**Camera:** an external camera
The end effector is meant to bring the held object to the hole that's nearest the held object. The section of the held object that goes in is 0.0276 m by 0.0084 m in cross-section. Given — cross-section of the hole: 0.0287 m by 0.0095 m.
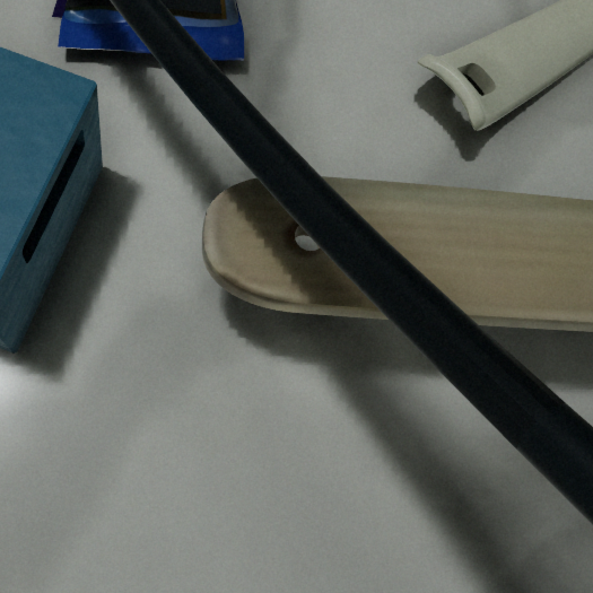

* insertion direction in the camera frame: [-0.94, -0.35, 0.04]
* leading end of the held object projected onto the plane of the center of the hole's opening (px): (62, 182)
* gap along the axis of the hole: 30.4 mm
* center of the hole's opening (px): (55, 195)
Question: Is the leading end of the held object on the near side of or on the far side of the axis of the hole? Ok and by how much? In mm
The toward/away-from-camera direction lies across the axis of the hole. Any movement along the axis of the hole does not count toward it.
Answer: 2.0 mm to the far side
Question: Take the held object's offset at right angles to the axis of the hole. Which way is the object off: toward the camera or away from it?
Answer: Away from the camera, 2.0 mm.
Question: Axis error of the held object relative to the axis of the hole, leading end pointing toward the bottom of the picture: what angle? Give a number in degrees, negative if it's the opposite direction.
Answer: 15
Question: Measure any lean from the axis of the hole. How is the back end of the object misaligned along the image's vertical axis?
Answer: Tilted up
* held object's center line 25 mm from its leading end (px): (325, 245)
